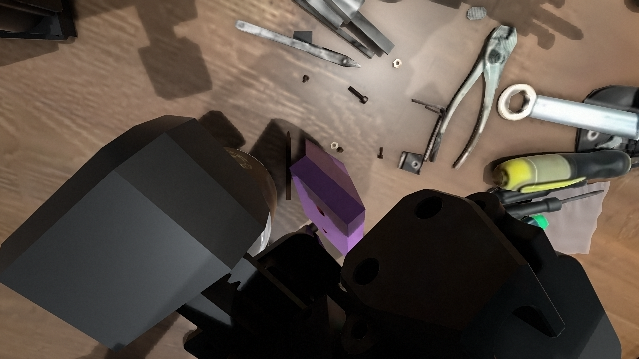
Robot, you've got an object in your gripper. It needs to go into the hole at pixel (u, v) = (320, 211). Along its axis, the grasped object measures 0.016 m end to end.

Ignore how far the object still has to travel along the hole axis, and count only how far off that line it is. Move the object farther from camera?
Yes
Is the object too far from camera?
No
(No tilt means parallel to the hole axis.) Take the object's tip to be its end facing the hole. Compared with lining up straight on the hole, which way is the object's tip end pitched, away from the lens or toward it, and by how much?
Toward the lens, 12°
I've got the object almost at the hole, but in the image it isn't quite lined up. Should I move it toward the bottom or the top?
top
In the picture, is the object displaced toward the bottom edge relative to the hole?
Yes
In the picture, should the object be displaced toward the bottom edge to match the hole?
No
